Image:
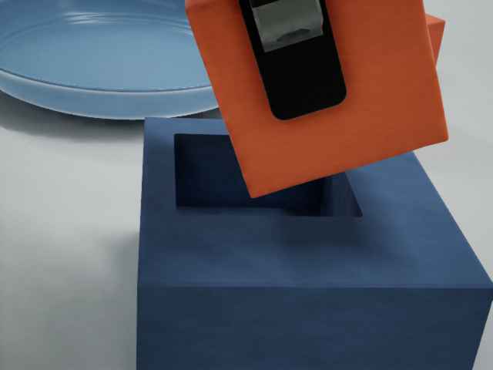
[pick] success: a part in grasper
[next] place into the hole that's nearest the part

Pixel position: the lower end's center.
(332, 130)
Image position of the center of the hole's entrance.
(261, 172)
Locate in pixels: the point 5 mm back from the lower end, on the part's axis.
(328, 117)
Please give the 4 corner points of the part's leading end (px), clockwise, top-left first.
(236, 120), (399, 72), (451, 142), (251, 200)
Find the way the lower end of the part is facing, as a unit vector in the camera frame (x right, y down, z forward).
[0.27, 0.83, 0.48]
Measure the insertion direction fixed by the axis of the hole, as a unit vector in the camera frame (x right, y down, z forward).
[-0.08, 0.87, 0.49]
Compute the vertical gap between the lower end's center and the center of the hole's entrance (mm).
27
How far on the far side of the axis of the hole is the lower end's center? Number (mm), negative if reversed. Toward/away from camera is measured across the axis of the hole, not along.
-15
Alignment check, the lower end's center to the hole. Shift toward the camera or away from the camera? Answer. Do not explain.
away
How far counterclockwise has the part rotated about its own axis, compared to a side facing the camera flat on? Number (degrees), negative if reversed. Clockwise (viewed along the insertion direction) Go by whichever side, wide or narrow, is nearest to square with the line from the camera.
+4
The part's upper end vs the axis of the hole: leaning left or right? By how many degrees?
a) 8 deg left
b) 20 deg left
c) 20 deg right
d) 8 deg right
b
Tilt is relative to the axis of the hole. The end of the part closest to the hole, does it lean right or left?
It leans right.
